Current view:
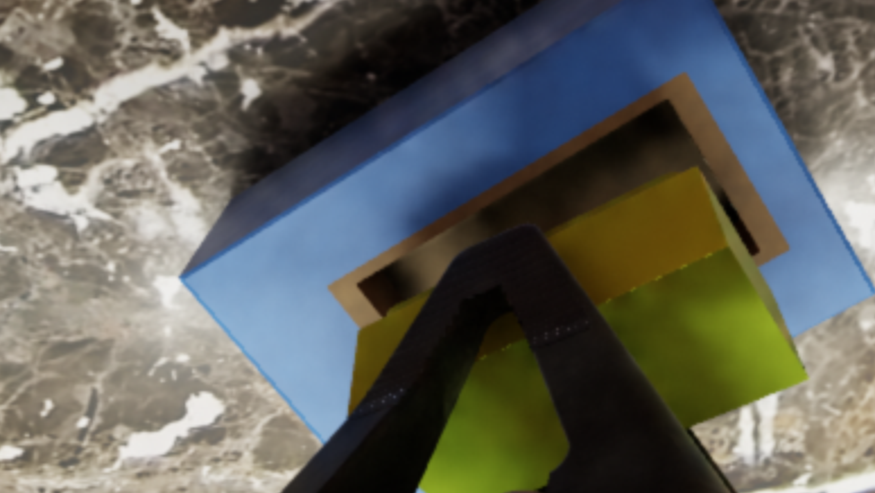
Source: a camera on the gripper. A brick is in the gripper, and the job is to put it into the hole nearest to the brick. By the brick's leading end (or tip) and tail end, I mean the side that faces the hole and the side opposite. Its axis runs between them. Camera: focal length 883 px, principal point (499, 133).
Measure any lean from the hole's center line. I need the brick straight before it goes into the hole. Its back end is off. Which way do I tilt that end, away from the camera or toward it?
Toward the camera.

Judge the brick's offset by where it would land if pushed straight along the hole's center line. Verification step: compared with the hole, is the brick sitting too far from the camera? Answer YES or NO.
NO

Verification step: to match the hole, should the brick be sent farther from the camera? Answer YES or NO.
YES
